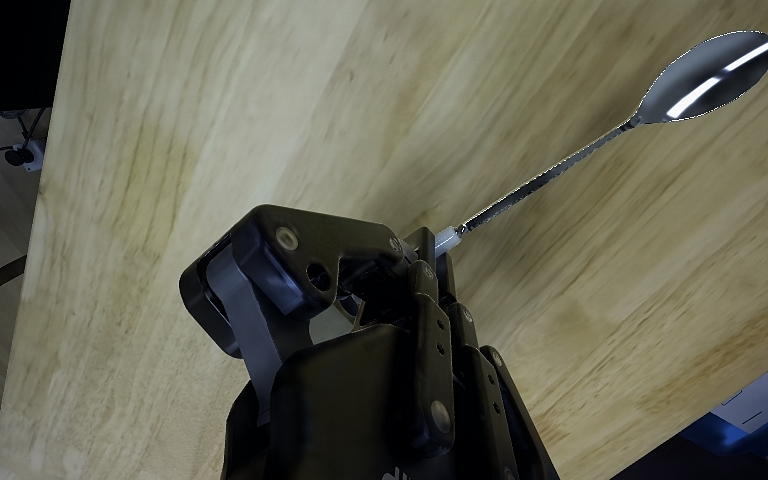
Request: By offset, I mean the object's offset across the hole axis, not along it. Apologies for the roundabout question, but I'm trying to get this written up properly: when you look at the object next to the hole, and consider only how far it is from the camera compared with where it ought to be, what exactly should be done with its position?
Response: Move it closer to the camera

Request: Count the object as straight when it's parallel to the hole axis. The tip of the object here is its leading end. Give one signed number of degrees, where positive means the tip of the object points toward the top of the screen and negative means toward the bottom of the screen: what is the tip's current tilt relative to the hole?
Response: 5.0

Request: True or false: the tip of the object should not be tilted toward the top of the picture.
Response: True
